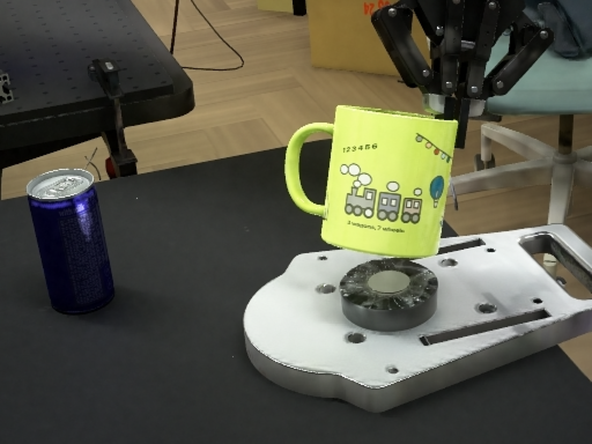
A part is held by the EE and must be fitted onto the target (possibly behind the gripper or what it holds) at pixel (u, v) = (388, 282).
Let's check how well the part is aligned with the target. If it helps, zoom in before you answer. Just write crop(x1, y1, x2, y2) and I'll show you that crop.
crop(160, 10, 510, 360)
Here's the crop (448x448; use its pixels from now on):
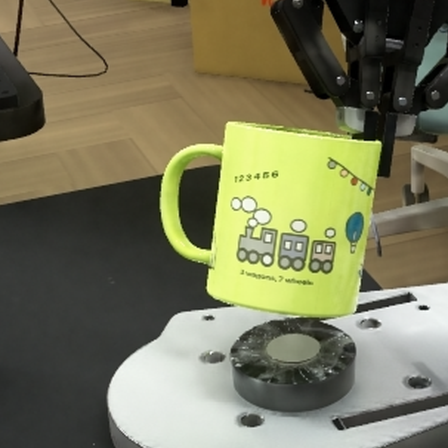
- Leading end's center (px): (280, 302)
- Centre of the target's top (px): (292, 349)
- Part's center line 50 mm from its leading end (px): (292, 213)
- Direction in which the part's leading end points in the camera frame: [-0.12, 0.98, 0.15]
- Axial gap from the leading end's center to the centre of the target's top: 29.6 mm
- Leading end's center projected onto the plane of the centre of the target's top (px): (282, 347)

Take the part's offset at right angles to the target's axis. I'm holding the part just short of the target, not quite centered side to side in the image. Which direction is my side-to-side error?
Leftward.

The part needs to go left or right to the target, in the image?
Right

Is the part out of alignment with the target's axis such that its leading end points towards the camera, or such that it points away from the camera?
Towards

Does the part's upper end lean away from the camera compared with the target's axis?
Yes
